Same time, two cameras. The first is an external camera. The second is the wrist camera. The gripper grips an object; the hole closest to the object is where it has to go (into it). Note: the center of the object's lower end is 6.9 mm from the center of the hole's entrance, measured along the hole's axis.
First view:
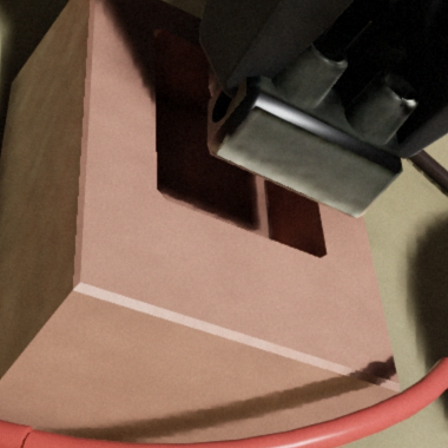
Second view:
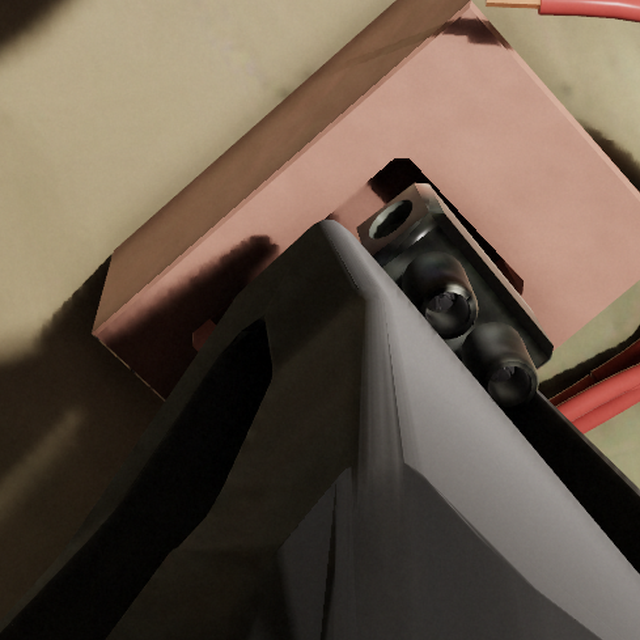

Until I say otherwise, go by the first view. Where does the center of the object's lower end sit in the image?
(279, 110)
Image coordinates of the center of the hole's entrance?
(237, 138)
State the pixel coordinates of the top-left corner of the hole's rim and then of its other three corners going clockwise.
(154, 24), (299, 93), (328, 261), (156, 196)
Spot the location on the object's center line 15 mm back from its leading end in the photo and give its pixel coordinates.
(348, 25)
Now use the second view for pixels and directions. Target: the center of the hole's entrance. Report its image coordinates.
(359, 313)
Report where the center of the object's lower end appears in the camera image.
(364, 329)
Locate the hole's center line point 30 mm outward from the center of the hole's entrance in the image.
(399, 479)
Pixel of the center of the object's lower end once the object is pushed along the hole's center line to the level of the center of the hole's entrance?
(357, 299)
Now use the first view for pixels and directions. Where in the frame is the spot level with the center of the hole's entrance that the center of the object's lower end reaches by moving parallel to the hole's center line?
(248, 147)
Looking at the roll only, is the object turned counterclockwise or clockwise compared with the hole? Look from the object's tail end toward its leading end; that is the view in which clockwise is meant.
clockwise
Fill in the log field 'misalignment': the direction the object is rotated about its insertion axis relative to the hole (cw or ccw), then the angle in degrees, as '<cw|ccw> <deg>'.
cw 4
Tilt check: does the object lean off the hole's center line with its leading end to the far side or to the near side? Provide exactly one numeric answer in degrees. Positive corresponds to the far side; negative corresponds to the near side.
+1
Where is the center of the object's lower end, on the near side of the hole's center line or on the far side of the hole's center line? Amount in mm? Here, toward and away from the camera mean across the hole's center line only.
0 mm
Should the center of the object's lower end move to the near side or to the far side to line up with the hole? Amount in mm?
0 mm
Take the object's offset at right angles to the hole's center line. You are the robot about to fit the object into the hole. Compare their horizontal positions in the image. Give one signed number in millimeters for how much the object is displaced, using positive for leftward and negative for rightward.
-2 mm
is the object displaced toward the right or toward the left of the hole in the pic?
toward the right
